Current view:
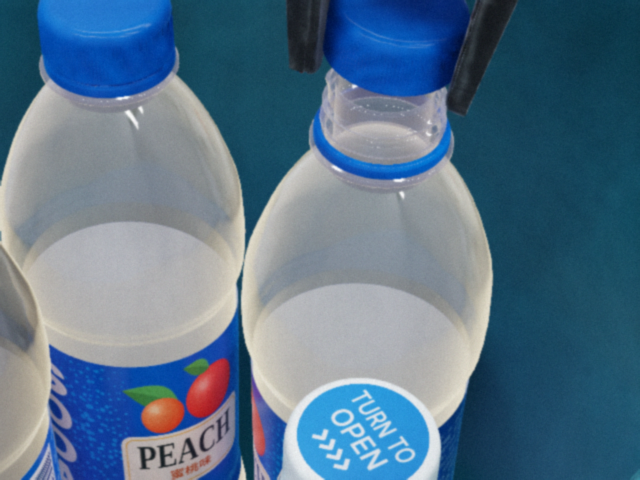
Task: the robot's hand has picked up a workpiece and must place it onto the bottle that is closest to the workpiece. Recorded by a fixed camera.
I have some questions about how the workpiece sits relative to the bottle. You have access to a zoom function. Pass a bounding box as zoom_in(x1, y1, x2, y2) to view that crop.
zoom_in(270, 0, 490, 220)
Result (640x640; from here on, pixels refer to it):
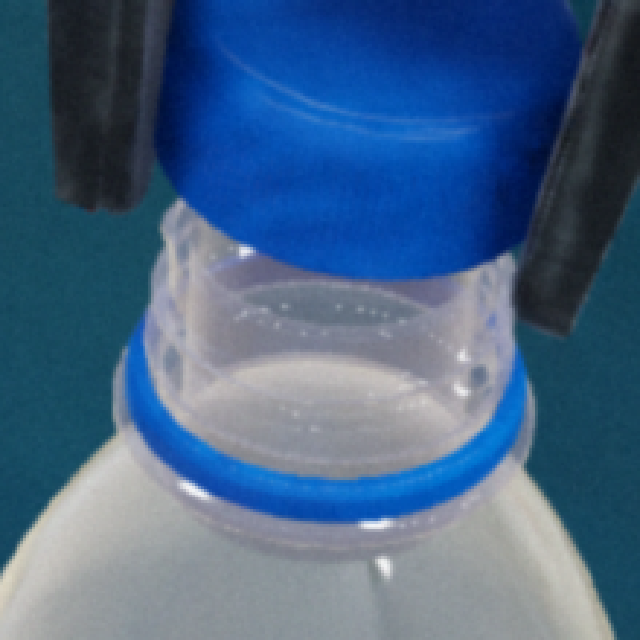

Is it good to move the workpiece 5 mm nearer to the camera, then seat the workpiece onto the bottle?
No. Tilt the workpiece's top 4.7° to the left and 2.8° further from the camera, pivoting on its lower end. Then make that move, and guide it straight on.

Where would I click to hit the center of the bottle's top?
(338, 234)

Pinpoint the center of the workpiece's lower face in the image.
(355, 147)

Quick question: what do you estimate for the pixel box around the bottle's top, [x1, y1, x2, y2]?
[172, 136, 506, 337]

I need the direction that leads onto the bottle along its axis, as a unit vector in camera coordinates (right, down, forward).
[-0.04, 0.73, 0.69]

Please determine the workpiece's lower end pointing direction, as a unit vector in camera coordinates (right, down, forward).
[-0.11, 0.68, 0.72]

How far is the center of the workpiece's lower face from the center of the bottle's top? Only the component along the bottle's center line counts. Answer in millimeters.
4 mm

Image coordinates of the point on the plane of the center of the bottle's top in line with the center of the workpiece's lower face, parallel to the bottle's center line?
(351, 192)

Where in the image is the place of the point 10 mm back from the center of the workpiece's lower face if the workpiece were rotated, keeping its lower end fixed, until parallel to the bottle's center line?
(365, 33)
